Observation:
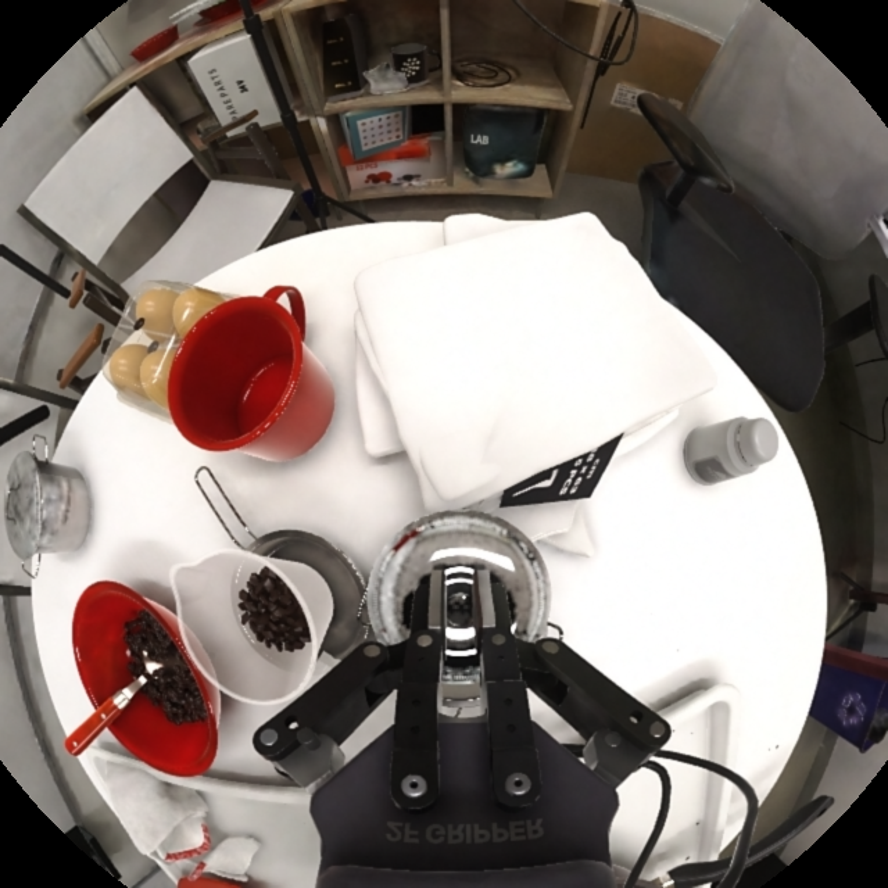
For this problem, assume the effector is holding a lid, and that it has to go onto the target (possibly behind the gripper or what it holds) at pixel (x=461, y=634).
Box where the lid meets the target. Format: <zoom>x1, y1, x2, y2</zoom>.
<zoom>290, 310, 670, 690</zoom>
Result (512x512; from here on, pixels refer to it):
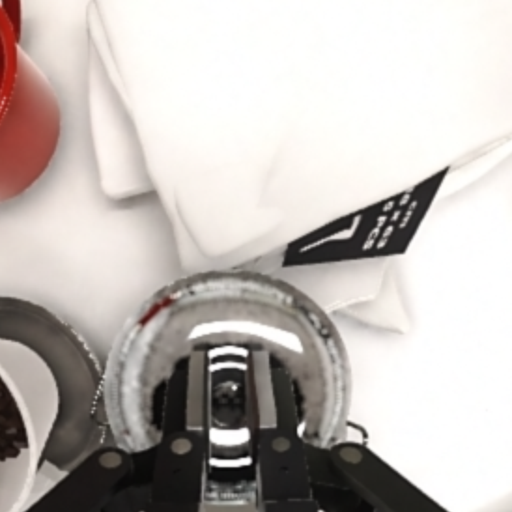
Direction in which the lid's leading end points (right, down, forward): [0.02, 0.18, 0.98]
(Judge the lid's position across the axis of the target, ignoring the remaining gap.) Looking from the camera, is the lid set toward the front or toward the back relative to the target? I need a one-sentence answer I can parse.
It is set toward the front.
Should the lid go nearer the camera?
No
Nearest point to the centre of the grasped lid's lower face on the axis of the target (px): x=231, y=450
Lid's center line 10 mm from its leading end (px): x=229, y=399
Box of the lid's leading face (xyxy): [104, 269, 350, 503]
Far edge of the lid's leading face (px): x=237, y=503
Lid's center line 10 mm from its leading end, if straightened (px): x=229, y=399
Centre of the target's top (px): x=230, y=437
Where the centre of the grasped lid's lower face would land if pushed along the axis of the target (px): x=227, y=384
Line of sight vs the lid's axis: 14°
